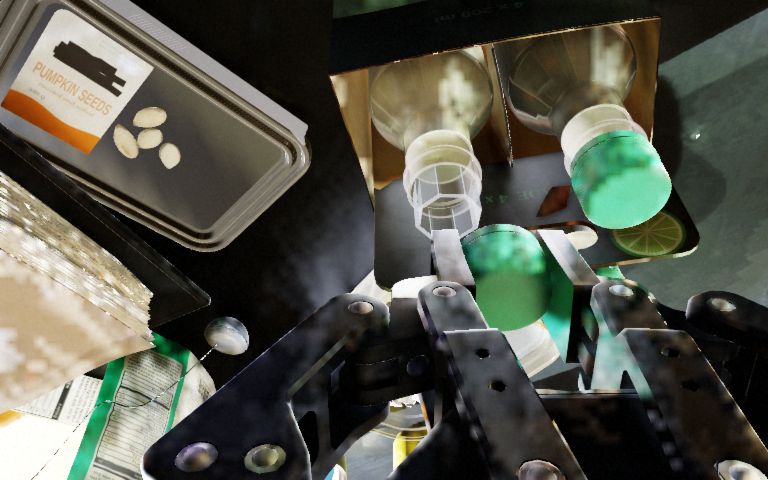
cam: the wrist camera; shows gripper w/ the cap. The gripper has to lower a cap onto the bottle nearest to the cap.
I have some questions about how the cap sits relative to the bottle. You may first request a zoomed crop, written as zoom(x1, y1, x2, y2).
zoom(370, 130, 630, 390)
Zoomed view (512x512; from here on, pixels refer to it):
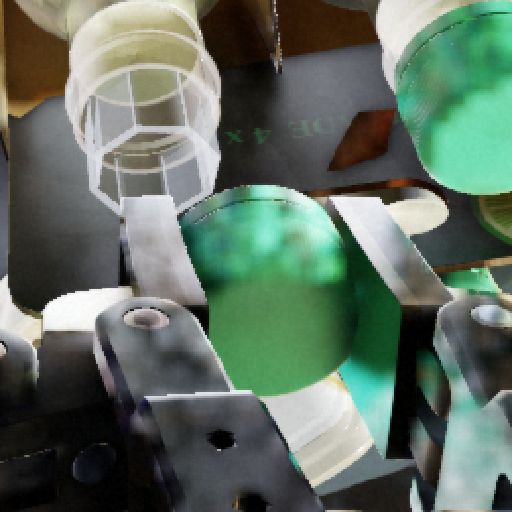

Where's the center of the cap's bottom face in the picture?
(249, 253)

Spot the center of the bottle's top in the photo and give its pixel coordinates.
(154, 173)

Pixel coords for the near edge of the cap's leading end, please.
(239, 185)

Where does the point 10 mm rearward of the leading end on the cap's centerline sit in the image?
(261, 299)

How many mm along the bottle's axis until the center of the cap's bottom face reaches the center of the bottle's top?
16.4 mm

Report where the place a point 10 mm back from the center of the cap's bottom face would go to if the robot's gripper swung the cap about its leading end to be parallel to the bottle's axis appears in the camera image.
(261, 305)

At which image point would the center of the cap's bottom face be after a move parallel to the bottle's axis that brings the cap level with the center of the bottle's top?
(233, 176)

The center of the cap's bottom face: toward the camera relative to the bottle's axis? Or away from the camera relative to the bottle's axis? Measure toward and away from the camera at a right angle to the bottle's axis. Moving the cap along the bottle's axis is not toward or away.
away

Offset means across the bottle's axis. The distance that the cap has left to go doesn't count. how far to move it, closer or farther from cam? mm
closer, 3.7 mm

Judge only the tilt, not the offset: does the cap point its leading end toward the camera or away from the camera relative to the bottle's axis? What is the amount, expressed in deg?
8° away

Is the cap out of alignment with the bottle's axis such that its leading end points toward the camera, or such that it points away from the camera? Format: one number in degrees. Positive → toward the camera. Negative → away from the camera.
-8
